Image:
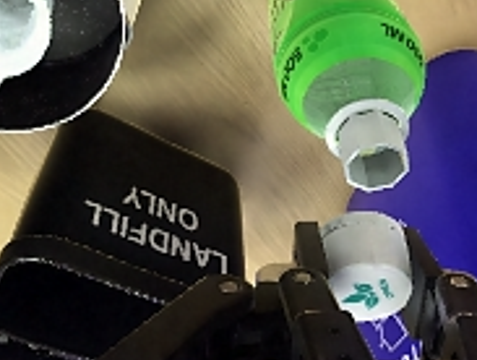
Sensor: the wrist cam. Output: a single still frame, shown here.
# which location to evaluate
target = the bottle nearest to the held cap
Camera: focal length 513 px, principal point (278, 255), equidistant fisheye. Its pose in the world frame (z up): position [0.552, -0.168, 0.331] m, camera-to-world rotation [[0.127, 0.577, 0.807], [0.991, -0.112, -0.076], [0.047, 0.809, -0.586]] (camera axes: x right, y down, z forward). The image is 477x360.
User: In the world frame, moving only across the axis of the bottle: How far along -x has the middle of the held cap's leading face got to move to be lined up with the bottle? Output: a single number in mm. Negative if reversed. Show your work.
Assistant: Move right ≈ 11.1 mm, along [-0.14, 0.99, 0.00]
Move farther from the camera ≈ -1.5 mm, along [0.99, 0.14, 0.00]
x: 11.1 × -0.14 + -1.5 × 0.99 = -3.0 mm
So: 3.0

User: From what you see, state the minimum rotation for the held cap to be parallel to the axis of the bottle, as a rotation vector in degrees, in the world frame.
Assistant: [-2, 5, 0]

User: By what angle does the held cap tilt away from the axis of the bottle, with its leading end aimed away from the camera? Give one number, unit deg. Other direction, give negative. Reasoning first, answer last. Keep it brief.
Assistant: If it were straight, the held cap would be seen about 54° from end-on
It's seen about 49° from end-on
Its back end leans 54 - 49 = 5° closer to the camera, so its leading end points farther from the camera
So: 5

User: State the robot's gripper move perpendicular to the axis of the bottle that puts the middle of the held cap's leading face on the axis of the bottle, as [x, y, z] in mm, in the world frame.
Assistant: [-3.1, 10.8, 0.0]

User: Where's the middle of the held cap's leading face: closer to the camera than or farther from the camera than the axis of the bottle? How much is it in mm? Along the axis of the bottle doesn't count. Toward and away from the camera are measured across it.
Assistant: farther, 1.5 mm

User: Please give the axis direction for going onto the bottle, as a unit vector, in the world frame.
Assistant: [0.00, 0.00, -1.00]

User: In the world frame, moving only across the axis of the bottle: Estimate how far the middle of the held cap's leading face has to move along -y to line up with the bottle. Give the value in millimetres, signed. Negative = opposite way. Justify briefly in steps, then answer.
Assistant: Move right ≈ 11.1 mm, along [-0.14, 0.99, 0.00]
Move farther from the camera ≈ -1.5 mm, along [0.99, 0.14, 0.00]
y: 11.1 × 0.99 + -1.5 × 0.14 = 10.8 mm
So: -10.8

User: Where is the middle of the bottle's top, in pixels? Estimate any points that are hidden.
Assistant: (376, 167)

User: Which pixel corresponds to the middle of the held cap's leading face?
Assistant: (358, 243)

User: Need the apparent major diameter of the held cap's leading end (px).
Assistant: 92 px

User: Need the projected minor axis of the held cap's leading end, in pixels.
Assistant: 61 px

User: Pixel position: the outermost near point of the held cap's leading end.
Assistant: (351, 211)

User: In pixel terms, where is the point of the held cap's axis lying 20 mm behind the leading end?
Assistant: (365, 293)

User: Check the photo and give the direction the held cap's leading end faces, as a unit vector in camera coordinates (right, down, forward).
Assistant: [0.00, -0.76, 0.65]

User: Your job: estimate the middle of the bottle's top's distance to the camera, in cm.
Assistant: 18.3 cm

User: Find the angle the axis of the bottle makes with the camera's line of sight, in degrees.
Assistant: 46 degrees

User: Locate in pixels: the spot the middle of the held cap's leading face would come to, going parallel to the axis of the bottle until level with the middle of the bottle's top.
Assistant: (346, 177)

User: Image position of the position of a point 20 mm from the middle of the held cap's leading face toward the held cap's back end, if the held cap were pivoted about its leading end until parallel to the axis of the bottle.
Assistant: (367, 296)

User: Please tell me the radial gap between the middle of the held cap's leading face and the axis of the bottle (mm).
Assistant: 11.2 mm
